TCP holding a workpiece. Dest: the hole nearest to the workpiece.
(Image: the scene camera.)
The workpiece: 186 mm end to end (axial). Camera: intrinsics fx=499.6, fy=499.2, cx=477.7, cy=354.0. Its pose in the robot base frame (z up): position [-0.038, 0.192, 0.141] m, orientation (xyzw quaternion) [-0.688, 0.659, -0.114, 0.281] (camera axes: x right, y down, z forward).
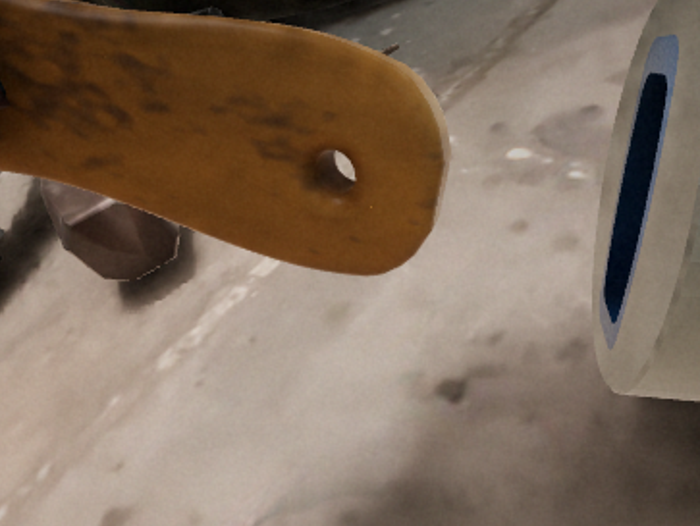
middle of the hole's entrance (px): (629, 206)
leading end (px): (442, 191)
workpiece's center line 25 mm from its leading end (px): (297, 154)
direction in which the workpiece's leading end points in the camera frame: [0.97, 0.23, 0.06]
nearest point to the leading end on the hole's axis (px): (442, 193)
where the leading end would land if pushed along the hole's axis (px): (630, 205)
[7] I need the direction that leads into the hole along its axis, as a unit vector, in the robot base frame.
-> [0.01, -0.97, -0.23]
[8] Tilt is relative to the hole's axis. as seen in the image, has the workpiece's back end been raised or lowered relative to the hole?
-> it's been raised.
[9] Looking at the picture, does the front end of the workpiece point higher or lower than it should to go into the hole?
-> lower
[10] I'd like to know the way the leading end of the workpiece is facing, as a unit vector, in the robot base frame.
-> [-0.06, -0.92, -0.38]
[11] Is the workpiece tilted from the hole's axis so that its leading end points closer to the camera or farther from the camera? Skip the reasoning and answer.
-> farther
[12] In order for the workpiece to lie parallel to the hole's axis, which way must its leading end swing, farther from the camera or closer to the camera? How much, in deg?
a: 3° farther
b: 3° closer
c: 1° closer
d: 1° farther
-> b
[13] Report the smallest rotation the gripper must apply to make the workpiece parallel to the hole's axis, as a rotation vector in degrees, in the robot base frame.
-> [-10, -1, 4]
